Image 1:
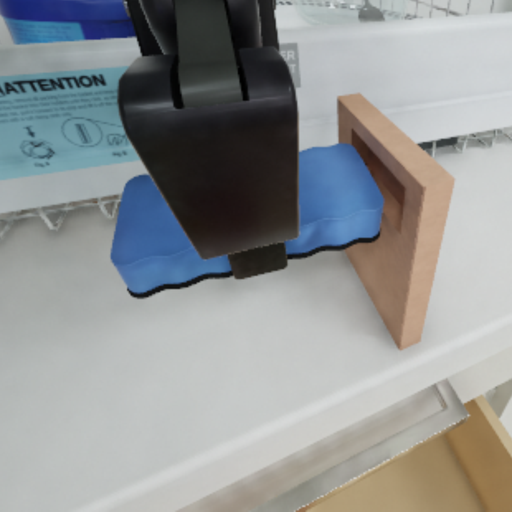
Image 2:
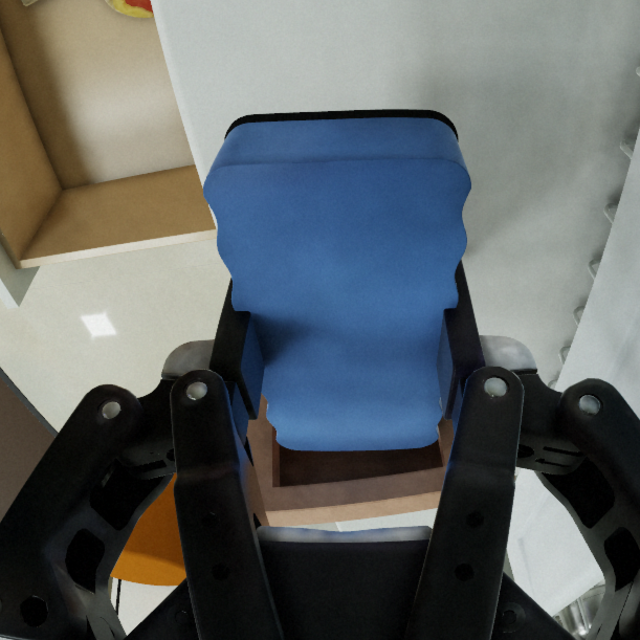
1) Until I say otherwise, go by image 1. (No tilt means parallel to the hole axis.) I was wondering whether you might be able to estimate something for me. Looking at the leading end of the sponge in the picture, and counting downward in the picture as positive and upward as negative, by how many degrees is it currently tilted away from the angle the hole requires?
+3°

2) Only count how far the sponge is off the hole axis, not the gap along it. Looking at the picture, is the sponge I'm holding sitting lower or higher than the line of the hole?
lower

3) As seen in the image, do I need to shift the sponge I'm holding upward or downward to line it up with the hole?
upward

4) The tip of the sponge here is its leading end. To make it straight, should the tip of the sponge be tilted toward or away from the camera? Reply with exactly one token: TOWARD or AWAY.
AWAY

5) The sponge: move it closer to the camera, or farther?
Closer

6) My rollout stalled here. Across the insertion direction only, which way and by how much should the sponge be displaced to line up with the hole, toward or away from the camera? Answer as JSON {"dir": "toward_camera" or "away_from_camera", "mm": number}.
{"dir": "toward_camera", "mm": 5.9}
